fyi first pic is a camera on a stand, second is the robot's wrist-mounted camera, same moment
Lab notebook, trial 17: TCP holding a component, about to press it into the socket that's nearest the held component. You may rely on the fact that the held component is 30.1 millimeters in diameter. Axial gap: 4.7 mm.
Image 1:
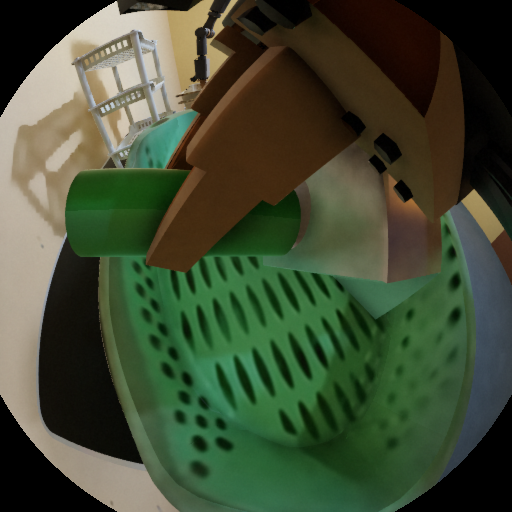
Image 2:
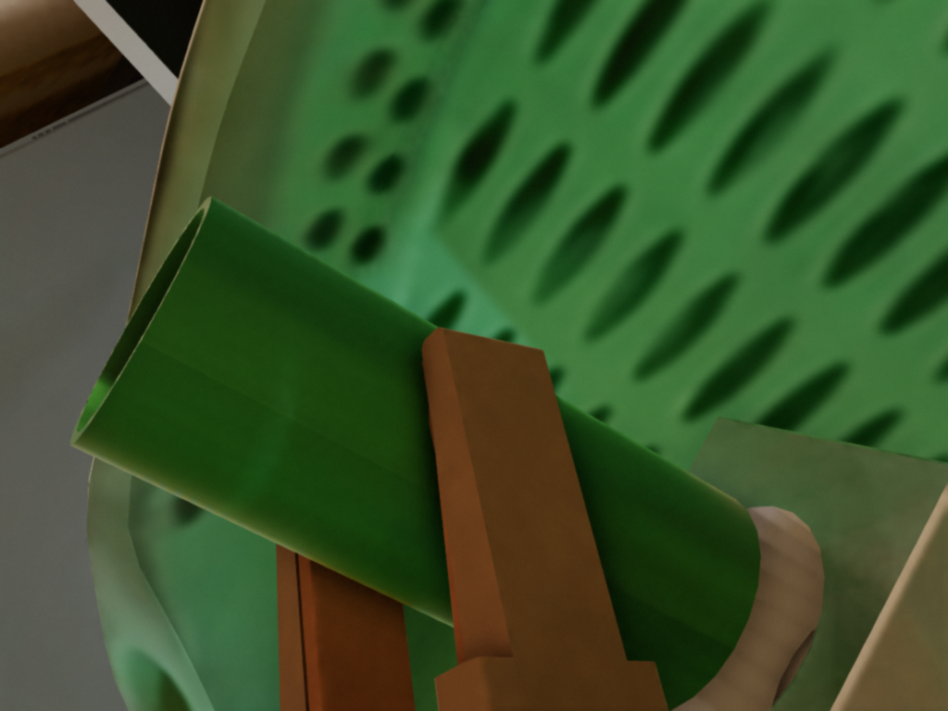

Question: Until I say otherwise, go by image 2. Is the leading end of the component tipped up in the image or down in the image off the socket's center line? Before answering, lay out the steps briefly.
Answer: Leading end at [675, 600]
50 mm back along its center line: [345, 426]
If it were straight, that would be at [357, 406]
The difference has a component of 23.0 px down in the image
At about 8.74 px/mm, that's 23.0 / 8.74 = 2.6 mm
Its back end leans asin(2.6 / 50) = 3° that way, so its leading end points up in the image
=> up
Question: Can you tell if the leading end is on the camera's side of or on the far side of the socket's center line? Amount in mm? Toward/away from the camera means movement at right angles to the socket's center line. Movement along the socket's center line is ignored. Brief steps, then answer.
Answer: Image 2: leading end at [675, 600], socket at [722, 621]
Image 1: leading end at [278, 219], socket at [288, 211]
Let g be the gap along the axis, d the offset away from image 2's camera, and s the offset downward in image 2
s ≈ 0.7 mm
In image 2 it looks 6.3 mm out along the axis: 0.81 g + 0.59 d = 6.3
In image 1 it looks 4.0 mm across the axis (down is positive): 0.98 d - 0.2 s = 4.0
Solving: g = 4.7 mm, d = 4.2 mm
=> 4.2 mm to the far side
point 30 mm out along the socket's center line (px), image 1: [218, 204]
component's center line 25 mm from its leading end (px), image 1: [219, 215]
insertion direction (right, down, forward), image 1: [0.93, 0.00, 0.36]
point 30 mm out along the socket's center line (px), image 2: [540, 510]
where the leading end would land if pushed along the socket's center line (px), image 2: [702, 616]
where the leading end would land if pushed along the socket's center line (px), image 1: [288, 220]
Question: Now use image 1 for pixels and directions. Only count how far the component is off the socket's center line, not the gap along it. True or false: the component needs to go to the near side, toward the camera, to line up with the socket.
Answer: False
